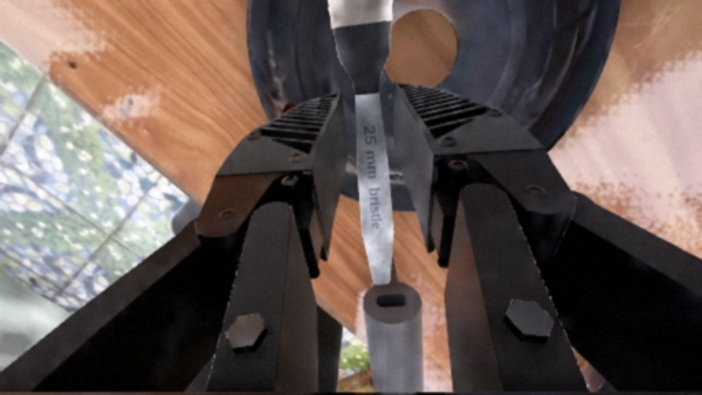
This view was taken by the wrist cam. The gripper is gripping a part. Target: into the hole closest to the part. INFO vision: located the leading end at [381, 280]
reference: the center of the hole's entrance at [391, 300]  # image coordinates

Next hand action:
Shift the part 4.3 mm to the right and 7.1 mm nearer to the camera. Then push it straight in.

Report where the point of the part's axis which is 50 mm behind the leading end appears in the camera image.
[374, 195]

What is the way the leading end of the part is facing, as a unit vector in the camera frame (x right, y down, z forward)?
[0.11, 0.90, 0.43]

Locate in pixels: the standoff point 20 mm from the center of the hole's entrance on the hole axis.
[389, 269]

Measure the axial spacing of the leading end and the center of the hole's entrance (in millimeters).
7.3 mm

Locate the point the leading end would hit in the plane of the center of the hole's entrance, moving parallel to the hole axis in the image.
[382, 291]
